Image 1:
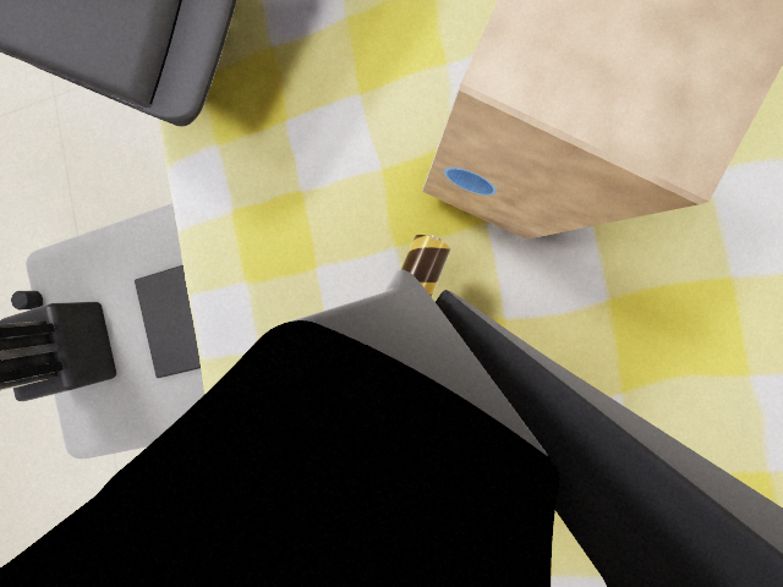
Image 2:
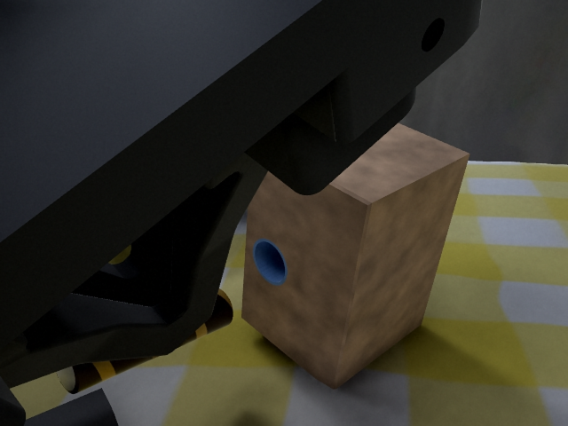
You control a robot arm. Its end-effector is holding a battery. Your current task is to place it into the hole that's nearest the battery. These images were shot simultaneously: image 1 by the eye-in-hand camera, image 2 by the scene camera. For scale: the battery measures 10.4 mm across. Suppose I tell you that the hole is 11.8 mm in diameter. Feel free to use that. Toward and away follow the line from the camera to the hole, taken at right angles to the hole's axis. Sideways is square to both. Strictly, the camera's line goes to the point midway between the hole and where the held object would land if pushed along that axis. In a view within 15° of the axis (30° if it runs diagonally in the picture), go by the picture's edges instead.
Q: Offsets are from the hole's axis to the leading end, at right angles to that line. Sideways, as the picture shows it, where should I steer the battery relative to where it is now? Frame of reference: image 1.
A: Further right
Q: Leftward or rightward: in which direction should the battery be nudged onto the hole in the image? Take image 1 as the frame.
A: Rightward
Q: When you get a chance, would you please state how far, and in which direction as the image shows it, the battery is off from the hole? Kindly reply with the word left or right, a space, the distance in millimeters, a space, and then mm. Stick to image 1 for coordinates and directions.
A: left 2 mm
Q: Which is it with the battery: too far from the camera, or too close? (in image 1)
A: Too far from the camera, 8 mm.
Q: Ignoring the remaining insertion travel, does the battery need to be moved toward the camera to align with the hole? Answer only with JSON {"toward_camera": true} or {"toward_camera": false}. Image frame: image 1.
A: {"toward_camera": true}
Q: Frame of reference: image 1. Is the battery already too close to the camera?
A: No
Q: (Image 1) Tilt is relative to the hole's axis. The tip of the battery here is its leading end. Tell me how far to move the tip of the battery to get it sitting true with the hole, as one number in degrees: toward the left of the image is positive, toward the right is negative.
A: -2°
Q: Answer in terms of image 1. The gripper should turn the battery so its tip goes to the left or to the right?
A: So the tip goes to the right.
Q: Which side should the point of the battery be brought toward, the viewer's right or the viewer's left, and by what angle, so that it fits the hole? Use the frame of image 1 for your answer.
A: The viewer's right, 2°
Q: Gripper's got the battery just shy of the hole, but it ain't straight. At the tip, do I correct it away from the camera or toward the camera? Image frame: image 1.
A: Toward
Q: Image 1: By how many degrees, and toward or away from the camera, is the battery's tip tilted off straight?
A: 9 degrees, away from the camera.
